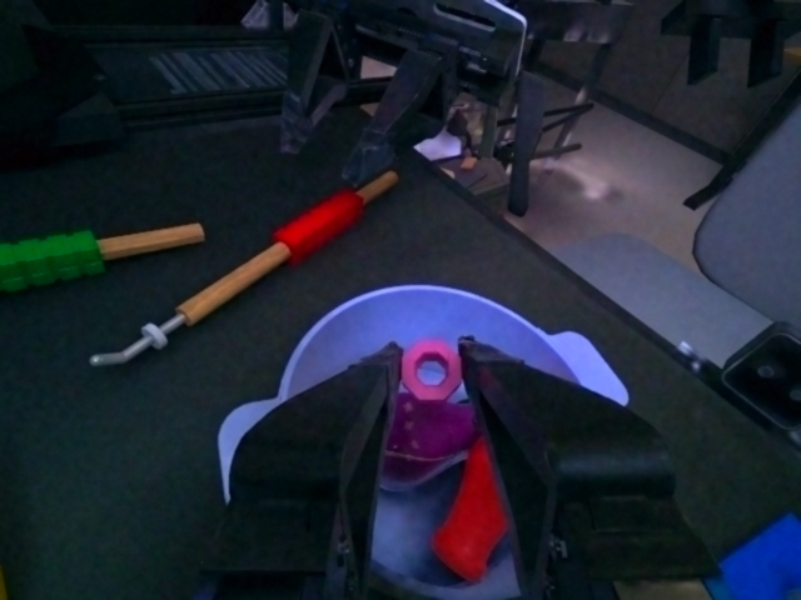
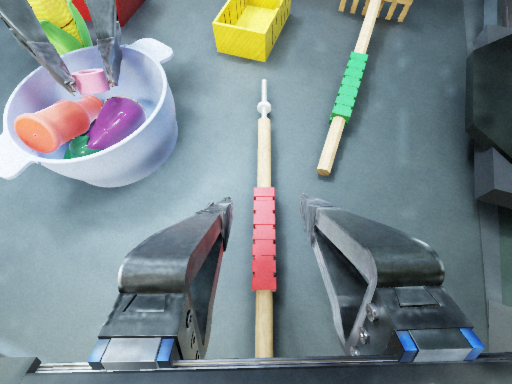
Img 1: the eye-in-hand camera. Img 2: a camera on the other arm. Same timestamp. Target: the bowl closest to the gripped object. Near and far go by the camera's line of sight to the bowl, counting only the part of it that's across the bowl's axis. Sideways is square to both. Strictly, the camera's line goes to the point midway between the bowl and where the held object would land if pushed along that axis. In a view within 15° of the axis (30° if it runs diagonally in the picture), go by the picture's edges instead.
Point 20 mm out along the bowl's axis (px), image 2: (69, 73)
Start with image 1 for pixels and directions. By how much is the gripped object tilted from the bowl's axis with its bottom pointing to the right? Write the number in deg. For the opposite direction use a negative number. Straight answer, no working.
1.7
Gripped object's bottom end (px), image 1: (431, 375)
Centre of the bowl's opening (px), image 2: (87, 96)
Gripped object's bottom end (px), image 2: (95, 90)
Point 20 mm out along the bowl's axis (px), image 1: (465, 370)
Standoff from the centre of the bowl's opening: 6 mm
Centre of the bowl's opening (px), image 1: (449, 400)
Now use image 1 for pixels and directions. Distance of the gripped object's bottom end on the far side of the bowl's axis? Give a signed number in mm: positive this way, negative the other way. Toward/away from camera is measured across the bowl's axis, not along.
2
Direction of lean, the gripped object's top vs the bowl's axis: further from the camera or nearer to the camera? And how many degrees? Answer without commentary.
Nearer, 28.4°
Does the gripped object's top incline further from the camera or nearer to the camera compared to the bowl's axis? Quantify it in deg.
Nearer, 28.4°
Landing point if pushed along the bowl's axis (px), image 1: (427, 384)
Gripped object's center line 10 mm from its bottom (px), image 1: (431, 371)
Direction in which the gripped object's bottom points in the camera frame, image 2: [0.05, 0.80, 0.60]
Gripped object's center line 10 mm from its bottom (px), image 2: (89, 76)
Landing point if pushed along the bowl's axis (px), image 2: (100, 96)
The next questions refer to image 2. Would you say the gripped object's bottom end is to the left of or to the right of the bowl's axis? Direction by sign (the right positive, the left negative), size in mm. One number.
7
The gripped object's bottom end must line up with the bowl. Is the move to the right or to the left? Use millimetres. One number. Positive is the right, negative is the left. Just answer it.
-7
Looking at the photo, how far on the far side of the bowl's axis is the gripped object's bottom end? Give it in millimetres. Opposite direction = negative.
-7
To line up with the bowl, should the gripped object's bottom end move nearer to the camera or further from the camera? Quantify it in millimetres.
Further, 7 mm
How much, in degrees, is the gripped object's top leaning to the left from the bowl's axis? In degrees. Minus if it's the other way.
-17.6
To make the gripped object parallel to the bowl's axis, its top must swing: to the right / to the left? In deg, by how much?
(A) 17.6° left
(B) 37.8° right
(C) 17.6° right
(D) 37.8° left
A
